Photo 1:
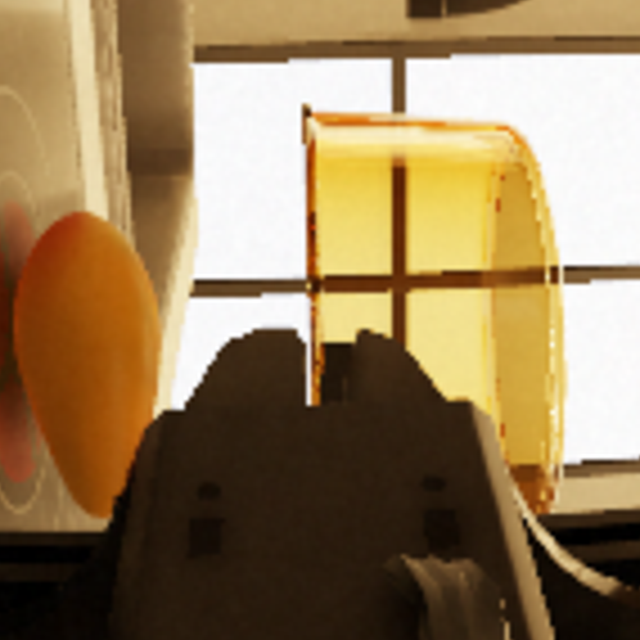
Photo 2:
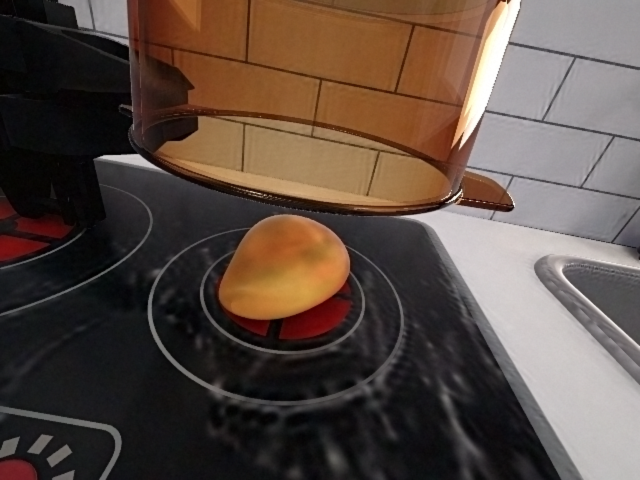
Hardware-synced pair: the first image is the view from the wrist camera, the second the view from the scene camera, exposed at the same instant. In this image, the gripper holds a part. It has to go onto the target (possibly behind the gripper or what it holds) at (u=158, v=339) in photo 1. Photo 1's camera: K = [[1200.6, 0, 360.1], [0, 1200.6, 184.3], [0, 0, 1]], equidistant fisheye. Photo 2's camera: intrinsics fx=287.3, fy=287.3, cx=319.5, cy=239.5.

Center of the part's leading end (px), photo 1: [309, 345]
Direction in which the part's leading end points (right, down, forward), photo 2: [-0.17, 0.85, 0.50]
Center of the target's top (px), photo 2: [293, 225]

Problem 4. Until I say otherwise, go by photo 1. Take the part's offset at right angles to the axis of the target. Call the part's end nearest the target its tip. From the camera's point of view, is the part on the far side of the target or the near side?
The far side

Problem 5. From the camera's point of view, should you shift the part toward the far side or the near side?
The near side
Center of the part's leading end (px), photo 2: [306, 148]

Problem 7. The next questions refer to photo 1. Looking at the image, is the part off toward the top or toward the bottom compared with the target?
It's off toward the bottom of the image.
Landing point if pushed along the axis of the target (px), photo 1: [160, 349]
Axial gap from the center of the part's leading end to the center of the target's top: 26 mm
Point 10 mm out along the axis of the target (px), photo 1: [214, 338]
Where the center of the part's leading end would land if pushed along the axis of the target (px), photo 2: [294, 229]

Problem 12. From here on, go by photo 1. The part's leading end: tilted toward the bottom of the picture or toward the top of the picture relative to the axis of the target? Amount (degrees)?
0.1° up
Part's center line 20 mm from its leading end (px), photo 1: [422, 340]
